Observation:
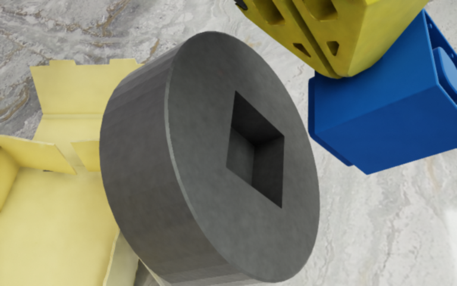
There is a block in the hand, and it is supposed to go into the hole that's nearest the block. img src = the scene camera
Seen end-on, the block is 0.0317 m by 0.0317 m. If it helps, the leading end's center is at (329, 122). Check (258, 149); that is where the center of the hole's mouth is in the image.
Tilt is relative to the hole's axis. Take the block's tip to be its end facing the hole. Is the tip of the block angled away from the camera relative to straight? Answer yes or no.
yes

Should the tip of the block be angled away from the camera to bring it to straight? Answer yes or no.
no

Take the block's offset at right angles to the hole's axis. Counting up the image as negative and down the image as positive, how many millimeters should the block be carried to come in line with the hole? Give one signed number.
+0.9 mm

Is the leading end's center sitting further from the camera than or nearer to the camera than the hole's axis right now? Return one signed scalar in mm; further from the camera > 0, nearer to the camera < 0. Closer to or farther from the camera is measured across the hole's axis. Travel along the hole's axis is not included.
-1.2
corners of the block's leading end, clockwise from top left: (307, 75), (347, 111), (350, 169), (306, 135)
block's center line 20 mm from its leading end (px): (380, 101)
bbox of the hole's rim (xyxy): [225, 89, 284, 208]
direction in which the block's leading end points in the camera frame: [-0.71, 0.32, 0.63]
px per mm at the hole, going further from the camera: 1.3
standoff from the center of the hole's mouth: 32.2 mm
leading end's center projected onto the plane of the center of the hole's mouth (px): (256, 148)
